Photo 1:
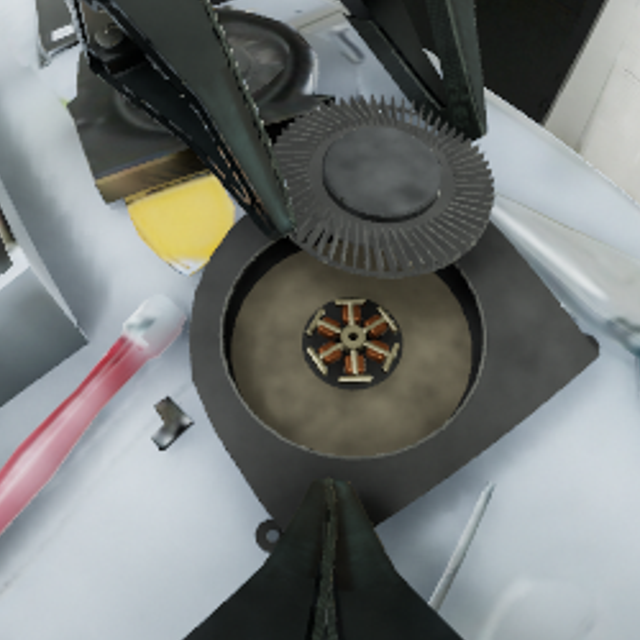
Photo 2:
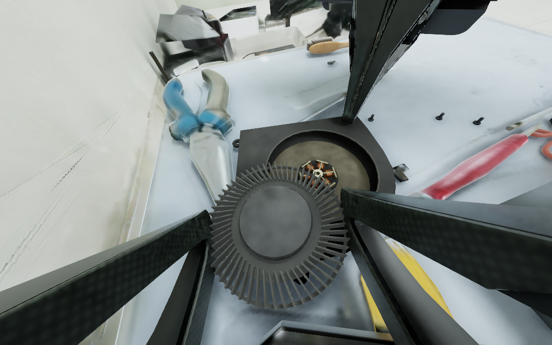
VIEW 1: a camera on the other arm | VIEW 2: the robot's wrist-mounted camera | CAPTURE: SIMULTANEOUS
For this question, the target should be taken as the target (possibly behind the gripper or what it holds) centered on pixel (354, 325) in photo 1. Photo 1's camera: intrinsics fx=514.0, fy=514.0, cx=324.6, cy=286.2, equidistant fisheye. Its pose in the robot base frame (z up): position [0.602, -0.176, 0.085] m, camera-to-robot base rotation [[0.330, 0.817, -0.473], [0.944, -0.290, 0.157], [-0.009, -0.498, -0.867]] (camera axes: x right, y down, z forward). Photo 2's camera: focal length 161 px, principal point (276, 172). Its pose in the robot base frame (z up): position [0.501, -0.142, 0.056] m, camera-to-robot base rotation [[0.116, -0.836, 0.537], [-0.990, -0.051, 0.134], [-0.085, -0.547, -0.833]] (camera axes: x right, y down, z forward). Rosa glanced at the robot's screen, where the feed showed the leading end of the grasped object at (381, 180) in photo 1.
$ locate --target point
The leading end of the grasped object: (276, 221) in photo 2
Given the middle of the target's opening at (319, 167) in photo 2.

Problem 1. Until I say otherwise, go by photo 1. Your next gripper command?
Shift the grasped object 3 mm left and 40 mm towards the camera. Then slide it straight in.
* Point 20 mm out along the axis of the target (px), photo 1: (358, 280)
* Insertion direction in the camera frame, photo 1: [0.01, 0.50, 0.87]
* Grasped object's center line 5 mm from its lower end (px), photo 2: (274, 217)
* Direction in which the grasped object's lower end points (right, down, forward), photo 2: [0.10, 0.56, 0.82]
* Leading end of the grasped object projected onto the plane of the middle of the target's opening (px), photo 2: (277, 224)
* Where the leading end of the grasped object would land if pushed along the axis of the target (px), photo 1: (379, 193)
